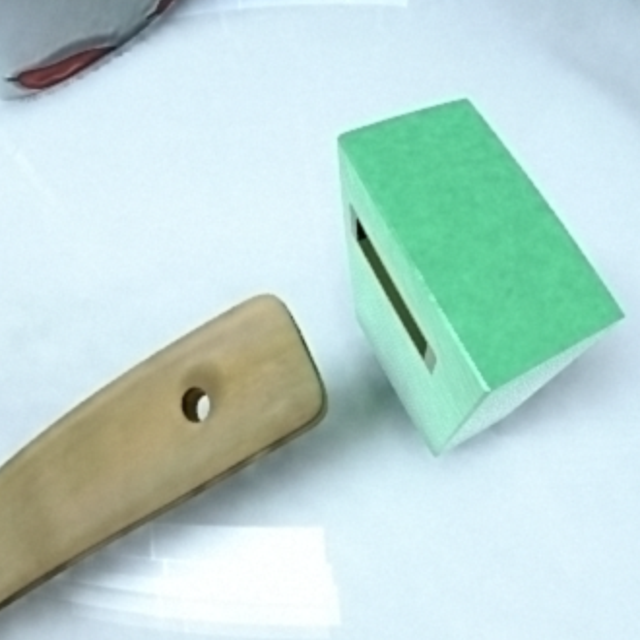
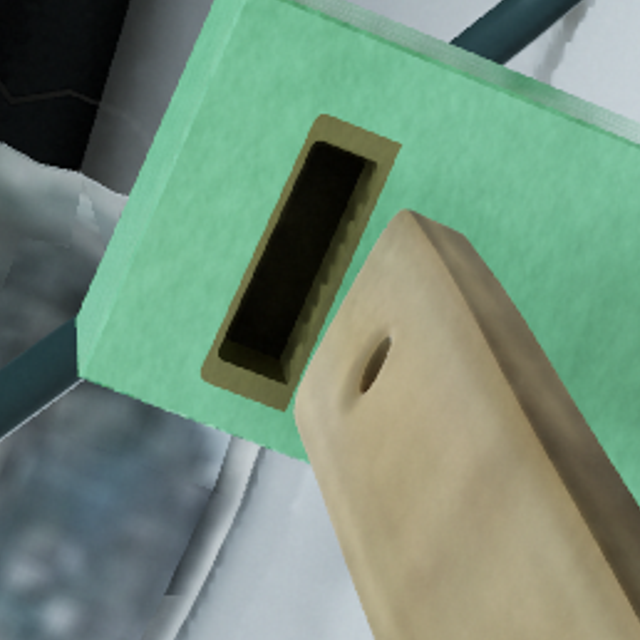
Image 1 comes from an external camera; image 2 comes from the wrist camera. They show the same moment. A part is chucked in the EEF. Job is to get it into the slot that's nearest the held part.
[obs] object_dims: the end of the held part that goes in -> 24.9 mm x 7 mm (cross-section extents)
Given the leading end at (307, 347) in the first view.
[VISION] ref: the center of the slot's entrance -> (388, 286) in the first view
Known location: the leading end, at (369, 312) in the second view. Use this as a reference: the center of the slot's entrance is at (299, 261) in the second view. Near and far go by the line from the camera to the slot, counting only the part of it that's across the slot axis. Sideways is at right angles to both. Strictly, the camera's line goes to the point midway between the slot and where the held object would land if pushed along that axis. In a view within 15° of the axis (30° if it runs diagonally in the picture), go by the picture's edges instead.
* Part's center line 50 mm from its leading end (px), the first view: (91, 475)
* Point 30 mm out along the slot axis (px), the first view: (229, 368)
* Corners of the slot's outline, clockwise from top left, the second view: (311, 136), (383, 165), (287, 385), (215, 357)
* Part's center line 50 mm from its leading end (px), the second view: (452, 484)
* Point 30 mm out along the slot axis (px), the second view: (328, 336)
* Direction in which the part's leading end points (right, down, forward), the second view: [-0.17, -0.13, 0.98]
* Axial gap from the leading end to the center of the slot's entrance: 16.8 mm
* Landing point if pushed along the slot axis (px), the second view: (350, 271)
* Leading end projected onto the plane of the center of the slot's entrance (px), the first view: (390, 305)
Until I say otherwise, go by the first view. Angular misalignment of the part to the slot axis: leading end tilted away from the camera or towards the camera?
Towards
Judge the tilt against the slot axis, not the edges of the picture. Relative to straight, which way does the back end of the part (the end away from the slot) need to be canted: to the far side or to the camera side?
Camera side
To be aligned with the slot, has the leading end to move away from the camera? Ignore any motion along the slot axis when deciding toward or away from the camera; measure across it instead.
No
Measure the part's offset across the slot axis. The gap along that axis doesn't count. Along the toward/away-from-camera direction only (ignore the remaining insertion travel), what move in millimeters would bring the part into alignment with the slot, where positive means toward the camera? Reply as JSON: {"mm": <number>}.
{"mm": 4.9}
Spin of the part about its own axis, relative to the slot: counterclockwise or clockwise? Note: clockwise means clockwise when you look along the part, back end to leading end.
Clockwise
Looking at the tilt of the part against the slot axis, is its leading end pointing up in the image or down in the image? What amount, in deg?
0°
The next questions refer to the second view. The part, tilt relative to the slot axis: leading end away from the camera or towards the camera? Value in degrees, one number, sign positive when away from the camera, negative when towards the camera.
-2
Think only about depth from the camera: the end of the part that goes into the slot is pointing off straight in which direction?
Toward the camera
